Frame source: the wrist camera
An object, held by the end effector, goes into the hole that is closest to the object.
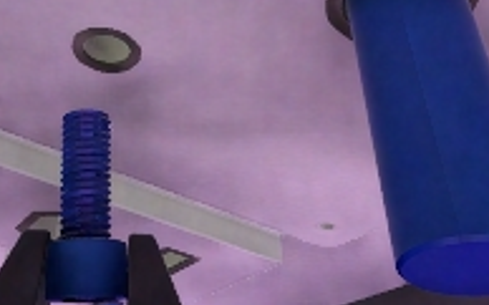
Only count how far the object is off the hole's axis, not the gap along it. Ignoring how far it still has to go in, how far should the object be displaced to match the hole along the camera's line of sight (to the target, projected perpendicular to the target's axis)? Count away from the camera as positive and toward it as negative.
-2.6 mm

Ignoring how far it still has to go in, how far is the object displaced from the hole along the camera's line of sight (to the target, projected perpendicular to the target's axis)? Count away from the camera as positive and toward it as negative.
+2.6 mm
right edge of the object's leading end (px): [110, 117]

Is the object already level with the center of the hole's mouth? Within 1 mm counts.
no
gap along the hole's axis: 13.0 mm
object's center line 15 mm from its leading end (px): [87, 207]

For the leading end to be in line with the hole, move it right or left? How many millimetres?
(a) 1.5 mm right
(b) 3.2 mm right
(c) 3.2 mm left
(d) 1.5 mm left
a

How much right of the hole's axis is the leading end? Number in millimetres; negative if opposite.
-1.5
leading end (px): [86, 117]
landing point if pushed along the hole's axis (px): [96, 58]
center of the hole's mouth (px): [106, 51]

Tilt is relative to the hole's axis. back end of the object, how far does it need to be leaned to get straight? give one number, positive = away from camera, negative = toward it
-14°

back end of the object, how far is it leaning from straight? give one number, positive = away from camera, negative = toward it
+14°
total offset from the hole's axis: 3.0 mm
